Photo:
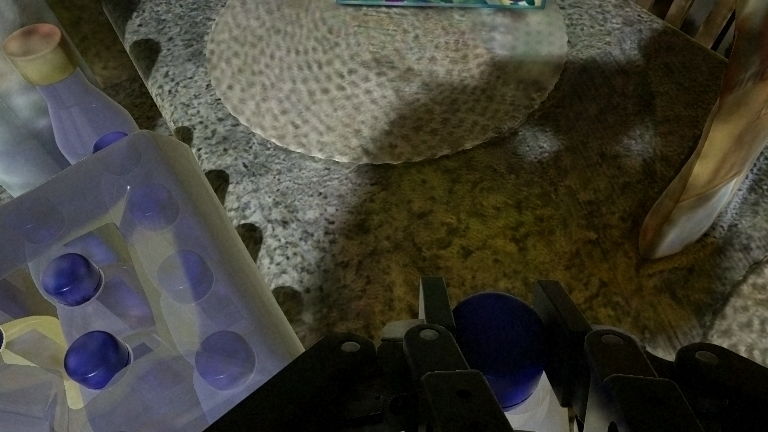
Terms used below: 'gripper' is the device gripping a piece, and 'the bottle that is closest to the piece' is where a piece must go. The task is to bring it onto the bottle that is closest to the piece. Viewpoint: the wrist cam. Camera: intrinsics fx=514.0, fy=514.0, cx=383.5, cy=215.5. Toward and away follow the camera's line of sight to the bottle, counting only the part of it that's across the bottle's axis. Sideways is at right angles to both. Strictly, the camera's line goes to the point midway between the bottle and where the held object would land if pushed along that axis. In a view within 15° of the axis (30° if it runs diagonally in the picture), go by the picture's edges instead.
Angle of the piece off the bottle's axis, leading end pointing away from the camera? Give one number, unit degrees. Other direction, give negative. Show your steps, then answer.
If it were straight, the piece would be seen about 20° from end-on
It's seen about 27° from end-on
Its top leans 27 - 20 = 7° away from the camera, so its leading end points toward the camera
Final answer: -7
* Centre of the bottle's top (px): (509, 371)
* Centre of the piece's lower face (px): (488, 363)
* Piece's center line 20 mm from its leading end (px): (498, 332)
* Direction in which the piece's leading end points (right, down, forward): [0.01, 0.67, 0.75]
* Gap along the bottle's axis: 5.1 mm
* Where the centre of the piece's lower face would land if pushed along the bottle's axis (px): (486, 369)
